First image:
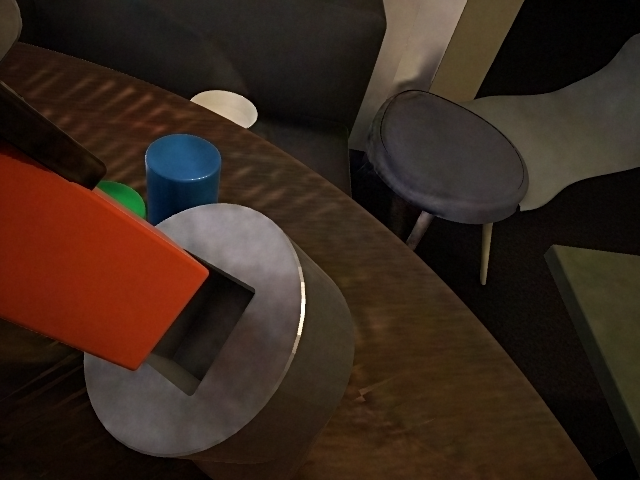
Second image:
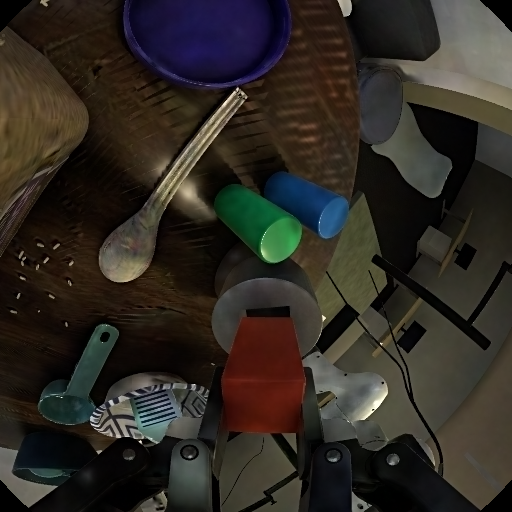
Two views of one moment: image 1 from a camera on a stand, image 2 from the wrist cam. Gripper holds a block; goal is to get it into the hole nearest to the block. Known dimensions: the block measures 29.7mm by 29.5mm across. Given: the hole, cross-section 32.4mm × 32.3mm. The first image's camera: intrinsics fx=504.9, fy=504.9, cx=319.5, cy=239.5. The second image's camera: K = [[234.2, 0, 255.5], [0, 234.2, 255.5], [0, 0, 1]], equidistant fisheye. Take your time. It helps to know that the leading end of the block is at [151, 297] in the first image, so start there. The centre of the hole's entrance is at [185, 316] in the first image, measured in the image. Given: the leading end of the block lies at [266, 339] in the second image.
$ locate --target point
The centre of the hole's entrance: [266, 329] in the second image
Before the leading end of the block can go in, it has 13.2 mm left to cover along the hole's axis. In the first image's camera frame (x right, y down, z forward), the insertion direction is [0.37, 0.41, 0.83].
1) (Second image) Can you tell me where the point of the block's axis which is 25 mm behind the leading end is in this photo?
[265, 362]
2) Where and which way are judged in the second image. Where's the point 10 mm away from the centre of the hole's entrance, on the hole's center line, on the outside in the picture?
[266, 338]
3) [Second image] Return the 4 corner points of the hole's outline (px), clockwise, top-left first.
[237, 309], [290, 305], [293, 345], [245, 348]
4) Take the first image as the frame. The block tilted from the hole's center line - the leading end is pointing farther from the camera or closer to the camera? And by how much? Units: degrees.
12 degrees closer
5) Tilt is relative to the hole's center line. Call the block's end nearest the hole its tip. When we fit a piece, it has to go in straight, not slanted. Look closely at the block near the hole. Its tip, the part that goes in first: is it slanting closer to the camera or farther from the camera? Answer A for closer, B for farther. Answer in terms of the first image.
A
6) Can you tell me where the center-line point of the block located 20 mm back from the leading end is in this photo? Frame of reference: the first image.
[86, 261]
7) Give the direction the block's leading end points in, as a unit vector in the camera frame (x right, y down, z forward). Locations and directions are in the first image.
[0.52, 0.49, 0.70]
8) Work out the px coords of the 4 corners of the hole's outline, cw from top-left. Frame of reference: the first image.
[181, 247], [257, 290], [191, 398], [119, 340]
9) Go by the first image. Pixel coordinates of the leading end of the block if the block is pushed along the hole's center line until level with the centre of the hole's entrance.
[181, 312]
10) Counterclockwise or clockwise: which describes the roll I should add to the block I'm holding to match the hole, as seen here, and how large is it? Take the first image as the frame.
Counterclockwise, 6°.
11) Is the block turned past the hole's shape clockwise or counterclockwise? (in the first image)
clockwise
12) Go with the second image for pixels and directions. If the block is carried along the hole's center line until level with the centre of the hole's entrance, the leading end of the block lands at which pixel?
[267, 326]
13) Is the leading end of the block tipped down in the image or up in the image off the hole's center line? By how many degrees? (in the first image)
2 degrees down
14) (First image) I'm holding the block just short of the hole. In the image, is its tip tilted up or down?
Down
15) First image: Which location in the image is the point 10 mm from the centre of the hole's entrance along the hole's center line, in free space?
[163, 305]
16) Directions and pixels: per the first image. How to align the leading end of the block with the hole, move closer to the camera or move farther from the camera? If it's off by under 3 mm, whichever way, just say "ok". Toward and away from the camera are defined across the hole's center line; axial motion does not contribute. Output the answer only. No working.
ok
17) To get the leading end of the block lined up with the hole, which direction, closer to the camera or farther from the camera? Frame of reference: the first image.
closer
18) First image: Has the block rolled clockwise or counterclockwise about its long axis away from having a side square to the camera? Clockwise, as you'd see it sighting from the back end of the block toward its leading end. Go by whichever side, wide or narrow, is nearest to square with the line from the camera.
clockwise
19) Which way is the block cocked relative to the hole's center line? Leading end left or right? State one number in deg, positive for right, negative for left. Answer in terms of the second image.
0
